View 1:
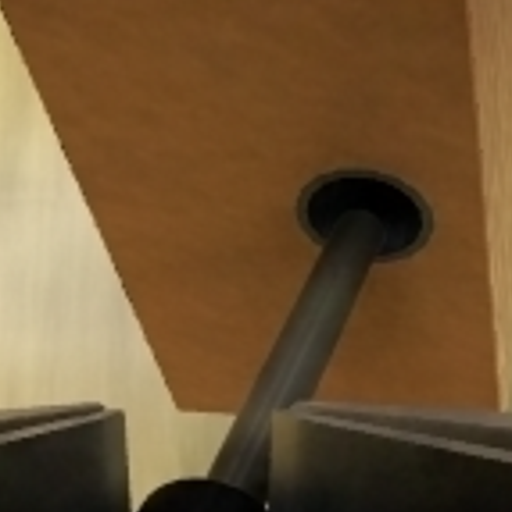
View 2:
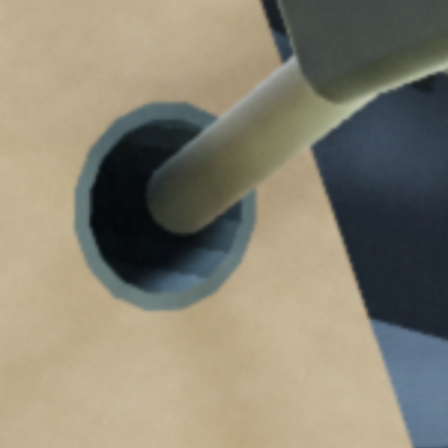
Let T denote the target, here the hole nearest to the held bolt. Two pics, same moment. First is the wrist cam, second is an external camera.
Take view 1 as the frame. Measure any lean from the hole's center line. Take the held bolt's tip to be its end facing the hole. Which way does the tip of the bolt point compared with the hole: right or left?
Right
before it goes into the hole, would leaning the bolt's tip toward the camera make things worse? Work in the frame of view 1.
no
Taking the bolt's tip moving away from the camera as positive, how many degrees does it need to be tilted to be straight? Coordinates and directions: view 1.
-20°
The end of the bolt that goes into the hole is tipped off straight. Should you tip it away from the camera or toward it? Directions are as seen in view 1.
toward
